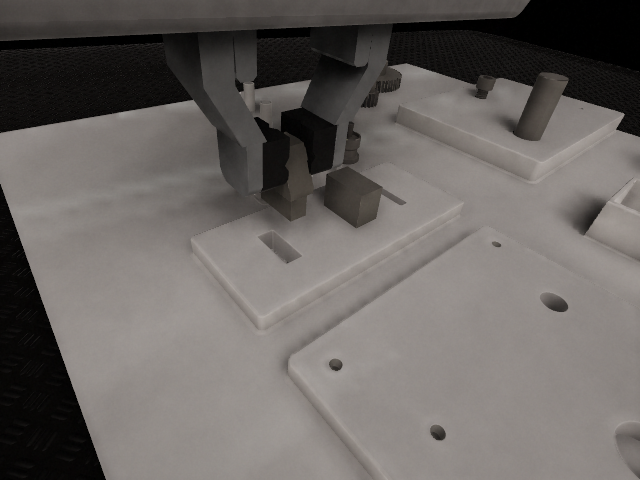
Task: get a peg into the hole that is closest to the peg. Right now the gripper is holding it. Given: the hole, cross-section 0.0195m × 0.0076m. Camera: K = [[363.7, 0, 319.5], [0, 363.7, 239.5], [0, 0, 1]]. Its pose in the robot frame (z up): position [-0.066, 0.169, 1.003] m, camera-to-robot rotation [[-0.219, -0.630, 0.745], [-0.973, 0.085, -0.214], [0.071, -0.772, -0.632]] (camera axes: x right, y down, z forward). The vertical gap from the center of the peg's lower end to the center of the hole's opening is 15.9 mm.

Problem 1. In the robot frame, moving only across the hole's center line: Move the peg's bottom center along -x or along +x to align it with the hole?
-x
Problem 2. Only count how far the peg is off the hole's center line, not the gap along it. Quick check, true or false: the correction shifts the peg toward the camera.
True
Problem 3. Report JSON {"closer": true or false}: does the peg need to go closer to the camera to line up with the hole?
{"closer": true}
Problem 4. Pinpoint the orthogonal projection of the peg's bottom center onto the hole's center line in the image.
(279, 211)
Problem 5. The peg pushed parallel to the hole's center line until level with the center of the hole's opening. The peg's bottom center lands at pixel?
(282, 239)
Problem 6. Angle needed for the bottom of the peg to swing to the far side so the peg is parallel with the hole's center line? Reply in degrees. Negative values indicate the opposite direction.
0.3
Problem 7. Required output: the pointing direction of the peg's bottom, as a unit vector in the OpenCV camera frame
[-0.08, 0.77, 0.63]
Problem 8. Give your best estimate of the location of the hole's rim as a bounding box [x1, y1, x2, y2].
[256, 229, 302, 263]
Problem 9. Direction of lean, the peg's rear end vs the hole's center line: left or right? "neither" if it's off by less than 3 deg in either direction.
neither
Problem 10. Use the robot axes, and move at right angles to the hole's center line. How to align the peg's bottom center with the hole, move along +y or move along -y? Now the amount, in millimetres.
1.7 mm +y
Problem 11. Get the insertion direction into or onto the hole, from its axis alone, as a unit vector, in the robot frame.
[0.00, 0.00, -1.00]
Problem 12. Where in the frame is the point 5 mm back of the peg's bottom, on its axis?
(282, 194)
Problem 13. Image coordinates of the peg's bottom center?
(282, 206)
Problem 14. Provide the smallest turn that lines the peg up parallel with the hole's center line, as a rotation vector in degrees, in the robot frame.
[0, 0, 0]
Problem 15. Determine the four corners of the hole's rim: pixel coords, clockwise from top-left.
(256, 236), (272, 229), (302, 255), (286, 263)
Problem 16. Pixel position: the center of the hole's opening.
(279, 245)
